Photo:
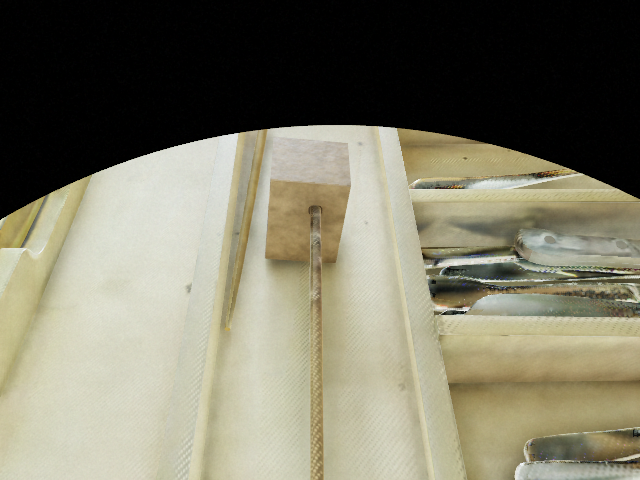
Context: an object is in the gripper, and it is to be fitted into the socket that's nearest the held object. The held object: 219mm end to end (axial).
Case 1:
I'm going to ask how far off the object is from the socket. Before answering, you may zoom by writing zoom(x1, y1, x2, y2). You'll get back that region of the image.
zoom(260, 160, 360, 260)
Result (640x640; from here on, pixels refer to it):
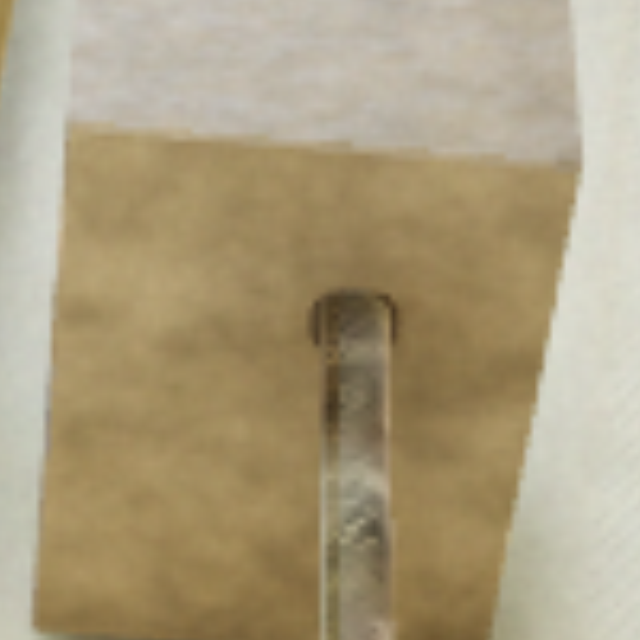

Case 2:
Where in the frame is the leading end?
[354, 309]

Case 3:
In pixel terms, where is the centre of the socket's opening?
[354, 323]

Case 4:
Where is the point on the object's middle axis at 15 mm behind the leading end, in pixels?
[355, 440]

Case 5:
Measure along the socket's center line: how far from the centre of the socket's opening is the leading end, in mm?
1 mm

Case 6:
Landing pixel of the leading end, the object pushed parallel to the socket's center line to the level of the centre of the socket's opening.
[354, 296]

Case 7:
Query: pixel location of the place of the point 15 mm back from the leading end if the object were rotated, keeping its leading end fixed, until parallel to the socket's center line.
[355, 442]

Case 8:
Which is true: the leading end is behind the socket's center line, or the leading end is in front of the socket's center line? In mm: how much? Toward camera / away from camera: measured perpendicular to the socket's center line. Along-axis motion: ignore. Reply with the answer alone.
in front, 3 mm

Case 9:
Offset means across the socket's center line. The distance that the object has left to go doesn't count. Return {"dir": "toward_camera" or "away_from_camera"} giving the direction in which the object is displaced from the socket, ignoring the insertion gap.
{"dir": "toward_camera"}
